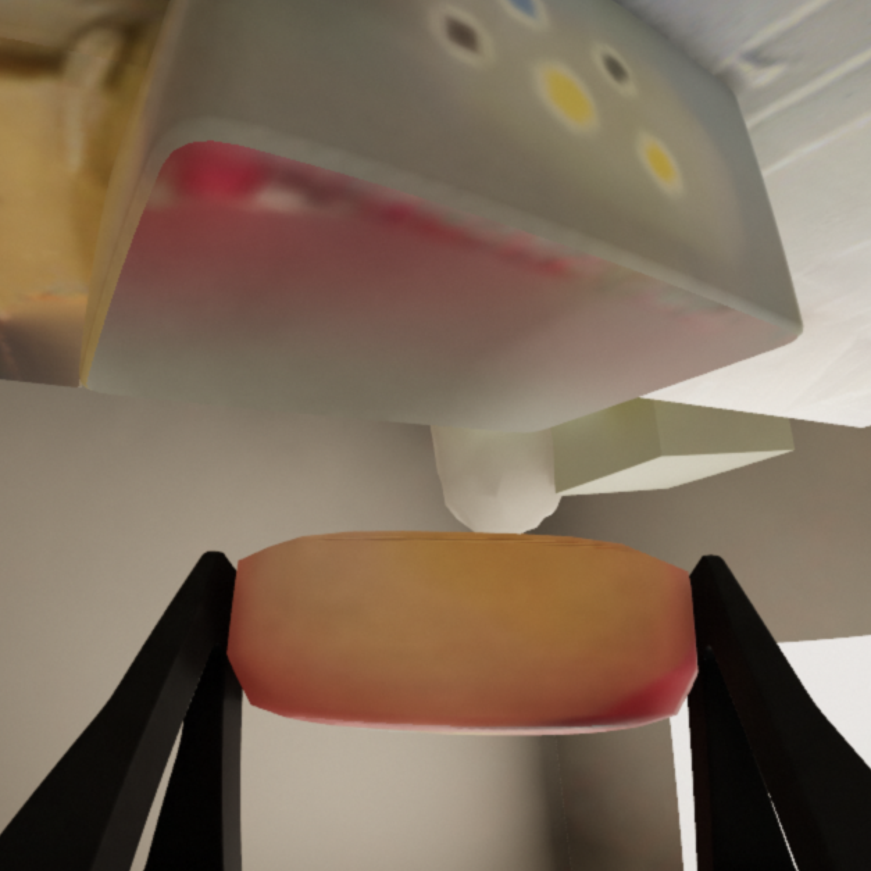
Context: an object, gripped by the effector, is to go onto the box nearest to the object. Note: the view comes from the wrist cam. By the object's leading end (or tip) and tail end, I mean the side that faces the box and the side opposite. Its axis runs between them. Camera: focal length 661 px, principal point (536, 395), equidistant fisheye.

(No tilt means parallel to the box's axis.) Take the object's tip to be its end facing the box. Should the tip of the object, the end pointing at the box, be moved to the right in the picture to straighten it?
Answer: No

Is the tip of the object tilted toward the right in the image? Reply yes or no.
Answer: yes

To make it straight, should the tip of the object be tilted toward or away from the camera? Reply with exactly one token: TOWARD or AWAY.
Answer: TOWARD

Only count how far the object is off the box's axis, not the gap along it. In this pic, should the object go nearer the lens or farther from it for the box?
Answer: Nearer

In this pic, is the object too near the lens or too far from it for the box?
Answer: Too far

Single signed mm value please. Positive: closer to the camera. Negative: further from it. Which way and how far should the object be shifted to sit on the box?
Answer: 33.6
